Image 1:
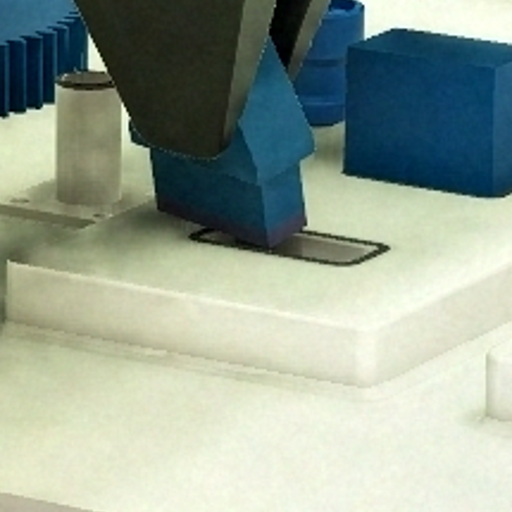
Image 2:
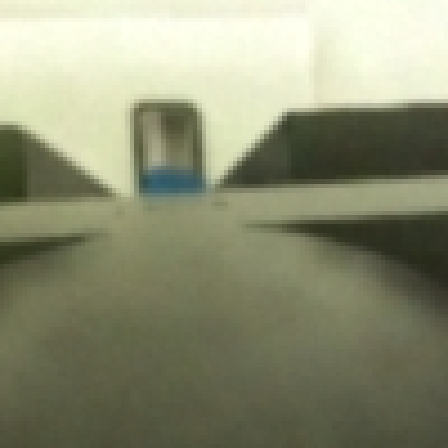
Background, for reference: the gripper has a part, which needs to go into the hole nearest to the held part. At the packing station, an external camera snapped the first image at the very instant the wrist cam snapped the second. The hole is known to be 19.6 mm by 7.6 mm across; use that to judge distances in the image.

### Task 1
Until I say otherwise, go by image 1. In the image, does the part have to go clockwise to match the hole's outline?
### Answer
No.
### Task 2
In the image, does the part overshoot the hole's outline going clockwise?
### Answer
Yes.
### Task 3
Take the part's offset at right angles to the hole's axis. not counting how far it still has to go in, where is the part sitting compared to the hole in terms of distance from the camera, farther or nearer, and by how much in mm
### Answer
farther, 5 mm
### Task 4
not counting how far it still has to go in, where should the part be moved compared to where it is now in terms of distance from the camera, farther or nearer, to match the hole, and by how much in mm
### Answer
nearer, 5 mm
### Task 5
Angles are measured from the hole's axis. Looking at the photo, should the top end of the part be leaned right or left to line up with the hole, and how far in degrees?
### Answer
Right, 7.0°
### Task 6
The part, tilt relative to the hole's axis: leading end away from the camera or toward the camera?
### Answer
away
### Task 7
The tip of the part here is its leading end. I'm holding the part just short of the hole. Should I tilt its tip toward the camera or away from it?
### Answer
Toward the camera.
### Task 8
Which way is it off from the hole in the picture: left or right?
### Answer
Left
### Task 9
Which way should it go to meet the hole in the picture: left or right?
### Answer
Right
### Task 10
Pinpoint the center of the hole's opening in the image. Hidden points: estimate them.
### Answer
(289, 242)
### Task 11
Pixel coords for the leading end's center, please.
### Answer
(232, 218)
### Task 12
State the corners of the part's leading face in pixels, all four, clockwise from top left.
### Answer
(156, 210), (195, 187), (308, 225), (269, 249)
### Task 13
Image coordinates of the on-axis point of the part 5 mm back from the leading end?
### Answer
(227, 180)
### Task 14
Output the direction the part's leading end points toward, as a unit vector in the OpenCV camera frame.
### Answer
[0.11, 0.89, 0.44]
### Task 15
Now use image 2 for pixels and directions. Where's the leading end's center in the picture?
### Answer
(167, 220)
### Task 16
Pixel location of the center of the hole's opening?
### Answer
(169, 170)
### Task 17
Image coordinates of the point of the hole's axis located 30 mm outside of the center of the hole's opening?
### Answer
(117, 227)
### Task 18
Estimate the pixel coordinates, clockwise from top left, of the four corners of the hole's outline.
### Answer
(143, 113), (188, 113), (194, 226), (151, 225)
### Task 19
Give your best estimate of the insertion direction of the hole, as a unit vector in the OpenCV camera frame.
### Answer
[0.11, -0.28, 0.95]
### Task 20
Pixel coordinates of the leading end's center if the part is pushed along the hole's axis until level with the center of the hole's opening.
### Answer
(169, 217)
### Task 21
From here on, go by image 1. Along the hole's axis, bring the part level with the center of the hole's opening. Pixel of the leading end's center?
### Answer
(232, 230)
